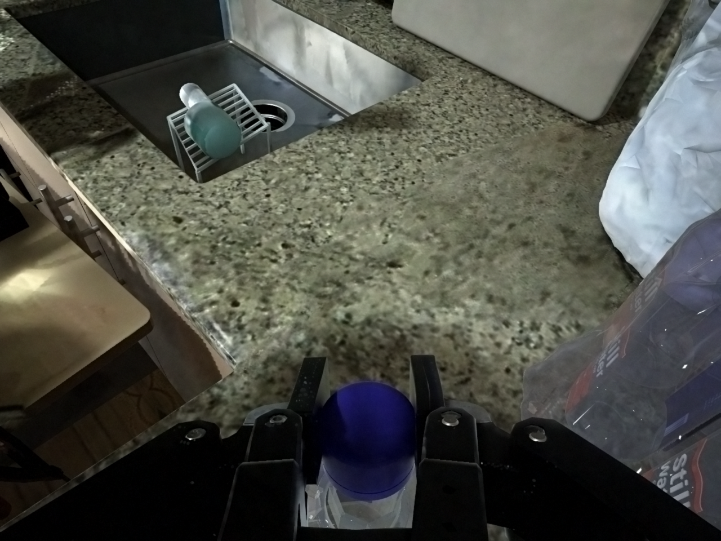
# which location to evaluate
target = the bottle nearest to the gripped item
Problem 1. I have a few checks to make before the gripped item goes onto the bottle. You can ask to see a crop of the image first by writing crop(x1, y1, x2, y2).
crop(250, 301, 490, 541)
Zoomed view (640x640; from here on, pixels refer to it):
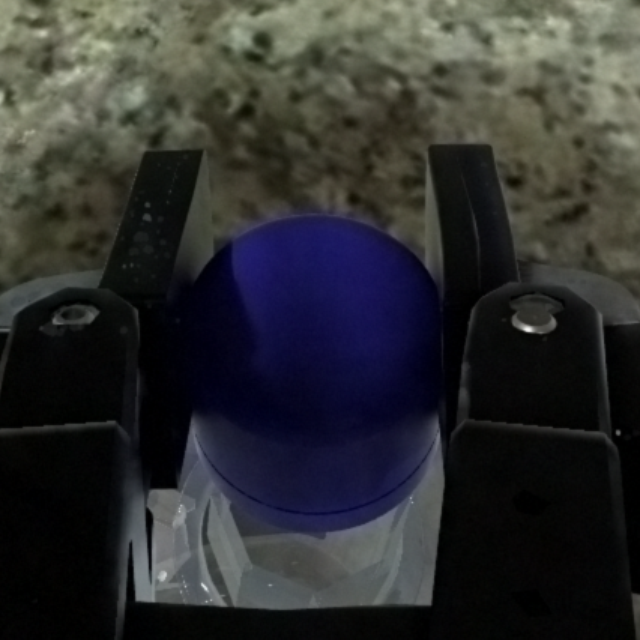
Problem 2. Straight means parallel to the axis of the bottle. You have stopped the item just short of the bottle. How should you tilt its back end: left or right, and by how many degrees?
Right, 9.6°
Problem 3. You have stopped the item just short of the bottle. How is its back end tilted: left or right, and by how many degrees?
Left, 9.6°
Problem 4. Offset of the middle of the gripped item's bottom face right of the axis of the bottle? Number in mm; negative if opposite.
-2.2
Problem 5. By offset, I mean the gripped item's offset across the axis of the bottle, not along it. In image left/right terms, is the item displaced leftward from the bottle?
Yes
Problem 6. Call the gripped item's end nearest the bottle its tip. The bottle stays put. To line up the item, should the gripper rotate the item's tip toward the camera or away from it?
Rotate the tip 11.7° away from the camera.
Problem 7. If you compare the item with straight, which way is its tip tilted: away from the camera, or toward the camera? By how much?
Toward the camera, 11.7 degrees
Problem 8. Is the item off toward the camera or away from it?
away
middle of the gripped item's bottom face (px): (316, 413)
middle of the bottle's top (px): (313, 492)
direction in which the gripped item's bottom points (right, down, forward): [0.02, 0.81, 0.59]
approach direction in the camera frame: [-0.08, 0.64, 0.76]
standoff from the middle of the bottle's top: 5.6 mm
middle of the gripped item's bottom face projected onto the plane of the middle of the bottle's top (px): (312, 429)
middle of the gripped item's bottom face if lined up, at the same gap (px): (317, 478)
